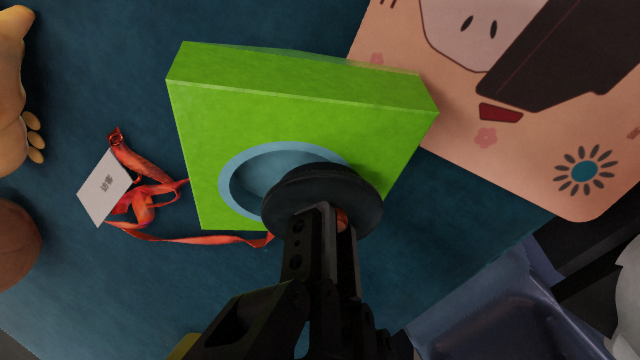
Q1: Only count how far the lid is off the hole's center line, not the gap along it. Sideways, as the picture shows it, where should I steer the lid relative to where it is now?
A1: Further left
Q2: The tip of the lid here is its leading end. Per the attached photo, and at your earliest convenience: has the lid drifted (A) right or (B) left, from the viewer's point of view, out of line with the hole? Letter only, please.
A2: A
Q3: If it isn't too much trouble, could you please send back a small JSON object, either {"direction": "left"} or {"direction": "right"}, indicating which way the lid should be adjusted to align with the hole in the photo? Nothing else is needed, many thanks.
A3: {"direction": "left"}
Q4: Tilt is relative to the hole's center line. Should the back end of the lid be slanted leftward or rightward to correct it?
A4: It should be slanted rightward.
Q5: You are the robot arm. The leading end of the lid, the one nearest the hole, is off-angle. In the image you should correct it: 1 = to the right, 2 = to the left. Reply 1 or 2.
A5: 2
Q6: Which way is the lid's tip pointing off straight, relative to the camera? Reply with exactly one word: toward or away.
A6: away
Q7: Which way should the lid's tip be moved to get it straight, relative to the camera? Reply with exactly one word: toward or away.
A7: toward
